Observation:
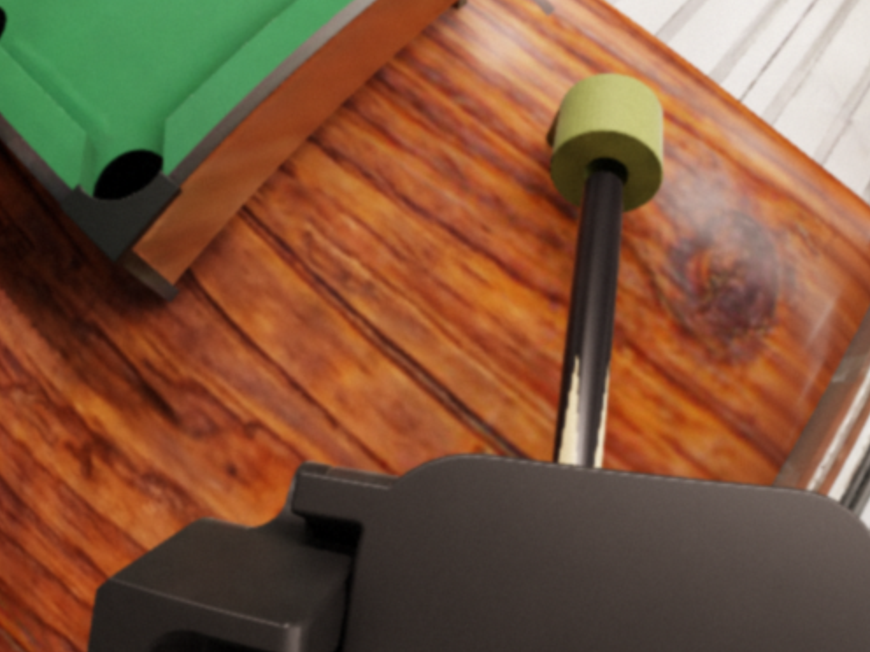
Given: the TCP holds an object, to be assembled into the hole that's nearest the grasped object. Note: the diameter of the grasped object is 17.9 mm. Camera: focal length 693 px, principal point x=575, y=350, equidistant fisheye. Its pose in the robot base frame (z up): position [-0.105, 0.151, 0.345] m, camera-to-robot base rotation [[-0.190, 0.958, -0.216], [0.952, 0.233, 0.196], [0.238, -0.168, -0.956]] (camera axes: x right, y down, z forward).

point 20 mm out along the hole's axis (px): x=603, y=205
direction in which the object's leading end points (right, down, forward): [0.09, -0.81, 0.58]
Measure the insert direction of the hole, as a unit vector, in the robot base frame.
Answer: [-0.93, 0.00, -0.38]
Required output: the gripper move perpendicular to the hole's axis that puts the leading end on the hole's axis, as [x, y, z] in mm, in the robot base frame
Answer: [1.0, 1.4, -2.4]
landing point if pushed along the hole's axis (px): x=605, y=169
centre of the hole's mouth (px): x=606, y=174
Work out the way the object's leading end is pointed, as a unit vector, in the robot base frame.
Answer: [-0.92, 0.01, -0.39]
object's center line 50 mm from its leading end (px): x=595, y=268
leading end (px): x=603, y=182
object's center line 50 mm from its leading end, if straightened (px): x=596, y=270
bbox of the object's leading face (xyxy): [586, 169, 621, 195]
